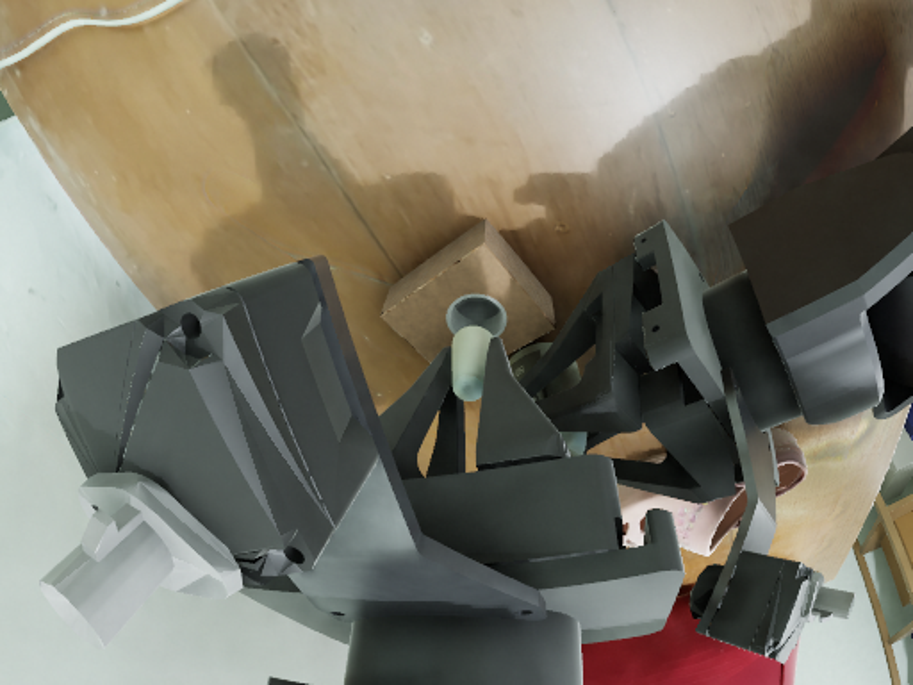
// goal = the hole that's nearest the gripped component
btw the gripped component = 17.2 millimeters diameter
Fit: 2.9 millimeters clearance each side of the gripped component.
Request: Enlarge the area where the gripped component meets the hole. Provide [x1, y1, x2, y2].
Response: [360, 240, 570, 450]
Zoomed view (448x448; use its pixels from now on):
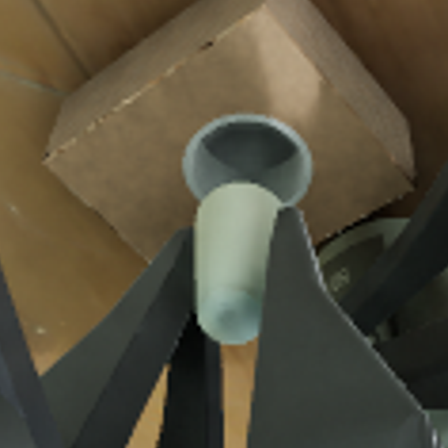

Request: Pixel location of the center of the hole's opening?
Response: (247,168)

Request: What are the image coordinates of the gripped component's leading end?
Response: (242,226)

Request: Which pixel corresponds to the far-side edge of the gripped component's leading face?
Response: (238,268)

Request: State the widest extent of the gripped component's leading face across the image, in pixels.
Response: 95

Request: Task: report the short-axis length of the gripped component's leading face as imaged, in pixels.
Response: 85

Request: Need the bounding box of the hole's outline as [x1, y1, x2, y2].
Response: [191, 120, 304, 213]

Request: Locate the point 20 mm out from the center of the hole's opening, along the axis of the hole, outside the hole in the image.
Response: (242,232)

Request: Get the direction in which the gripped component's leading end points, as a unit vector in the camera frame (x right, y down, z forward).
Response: [0.15, -0.42, 0.90]

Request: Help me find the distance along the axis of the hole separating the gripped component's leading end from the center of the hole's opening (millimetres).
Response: 23.6

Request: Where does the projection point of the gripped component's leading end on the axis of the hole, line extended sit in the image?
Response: (241,244)

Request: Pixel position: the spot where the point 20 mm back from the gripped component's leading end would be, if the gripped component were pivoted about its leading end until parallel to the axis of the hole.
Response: (236,302)

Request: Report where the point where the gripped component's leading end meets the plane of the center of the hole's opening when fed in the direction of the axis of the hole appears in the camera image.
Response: (249,151)

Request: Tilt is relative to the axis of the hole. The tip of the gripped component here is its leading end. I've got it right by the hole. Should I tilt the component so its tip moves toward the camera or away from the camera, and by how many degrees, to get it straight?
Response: Tip toward the camera, 13°

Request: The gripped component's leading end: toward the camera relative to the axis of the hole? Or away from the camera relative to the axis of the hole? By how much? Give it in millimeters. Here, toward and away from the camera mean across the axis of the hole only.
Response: 4.3 mm toward

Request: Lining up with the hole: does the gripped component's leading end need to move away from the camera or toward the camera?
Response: away

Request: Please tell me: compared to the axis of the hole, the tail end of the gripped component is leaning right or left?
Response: left

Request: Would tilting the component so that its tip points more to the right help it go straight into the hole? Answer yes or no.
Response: no
